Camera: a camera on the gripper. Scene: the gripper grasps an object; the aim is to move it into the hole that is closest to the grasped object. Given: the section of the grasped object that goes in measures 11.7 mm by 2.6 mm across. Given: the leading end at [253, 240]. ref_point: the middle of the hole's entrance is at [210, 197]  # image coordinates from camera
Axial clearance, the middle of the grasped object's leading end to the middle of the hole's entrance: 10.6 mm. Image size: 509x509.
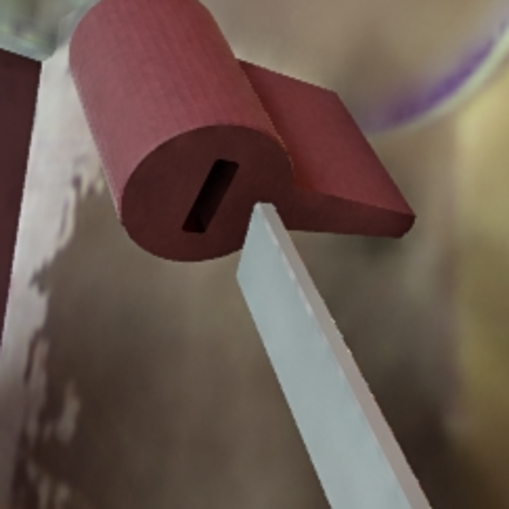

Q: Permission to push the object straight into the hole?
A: No. Tilt the object's rear end 11.3° further from the camera, pivoting on its leading end. Twist it 8.6° clockwise, as seen from its rear end. Move the object 3 mm to the left. Then guide it straight in.

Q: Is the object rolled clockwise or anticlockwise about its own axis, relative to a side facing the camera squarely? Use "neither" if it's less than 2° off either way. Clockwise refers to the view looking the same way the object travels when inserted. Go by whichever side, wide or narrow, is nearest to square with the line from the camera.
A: clockwise

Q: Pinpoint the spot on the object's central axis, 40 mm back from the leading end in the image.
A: [355, 461]

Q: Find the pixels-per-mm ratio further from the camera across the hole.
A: 5.4

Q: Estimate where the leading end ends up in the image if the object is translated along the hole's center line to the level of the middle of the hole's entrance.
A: [229, 188]
